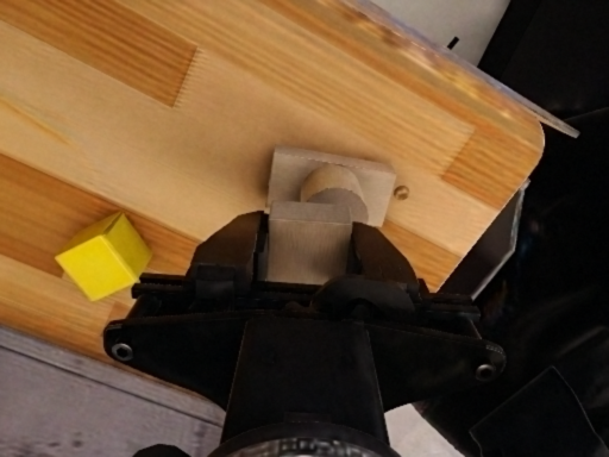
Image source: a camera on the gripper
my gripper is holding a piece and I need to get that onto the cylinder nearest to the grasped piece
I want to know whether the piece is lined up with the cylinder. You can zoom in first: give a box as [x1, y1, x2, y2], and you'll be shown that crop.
[190, 100, 400, 310]
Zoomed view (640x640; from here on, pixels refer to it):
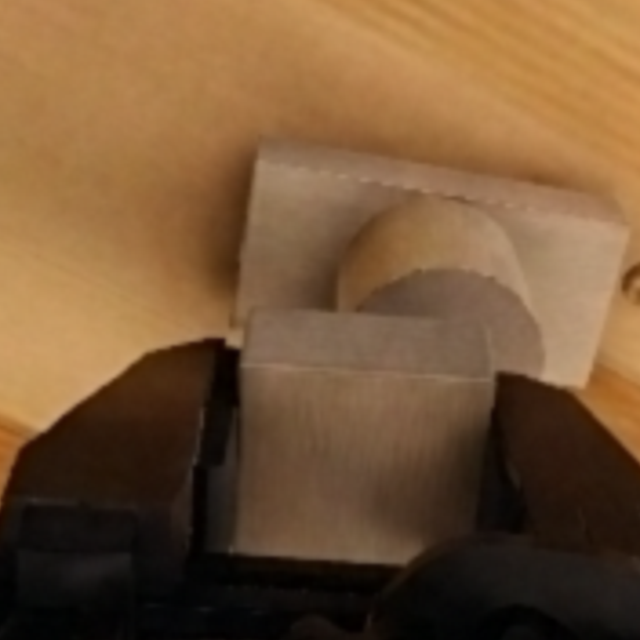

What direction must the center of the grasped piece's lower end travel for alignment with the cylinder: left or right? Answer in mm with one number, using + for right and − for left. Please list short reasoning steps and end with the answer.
Leading end at (360, 416), cylinder at (441, 363)
Gap along the axis ≈ 18.1 mm
Pushed straight on, it lands at (358, 357)
Its miss has a component of 82.3 px left
Scale that way ≈ 7.11 px/mm
Offset = 82.3 / 7.11 = 11.6 mm
Answer: 11.6

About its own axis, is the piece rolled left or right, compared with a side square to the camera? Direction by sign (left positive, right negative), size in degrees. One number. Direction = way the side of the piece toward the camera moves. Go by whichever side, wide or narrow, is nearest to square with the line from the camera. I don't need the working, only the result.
-3

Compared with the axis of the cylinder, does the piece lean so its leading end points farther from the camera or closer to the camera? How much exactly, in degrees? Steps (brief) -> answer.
If it were straight, the piece would be seen about 27° from end-on
It's seen about 32° from end-on
Its back end leans 32 - 27 = 5° farther from the camera, so its leading end points closer to the camera
Answer: Closer, 5°

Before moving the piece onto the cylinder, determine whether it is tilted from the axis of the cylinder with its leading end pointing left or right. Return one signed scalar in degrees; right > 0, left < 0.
2

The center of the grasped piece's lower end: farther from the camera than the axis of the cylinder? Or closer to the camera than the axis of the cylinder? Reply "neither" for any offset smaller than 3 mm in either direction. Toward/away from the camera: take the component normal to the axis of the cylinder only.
neither

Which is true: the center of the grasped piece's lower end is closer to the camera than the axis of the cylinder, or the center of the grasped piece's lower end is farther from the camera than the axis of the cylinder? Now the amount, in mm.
Closer, 2.2 mm
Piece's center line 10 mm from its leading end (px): (359, 459)
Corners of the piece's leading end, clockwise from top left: (247, 303), (489, 319), (462, 519), (241, 505)
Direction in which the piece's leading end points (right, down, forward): [0.02, -0.52, 0.85]
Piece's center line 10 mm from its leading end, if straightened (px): (361, 453)
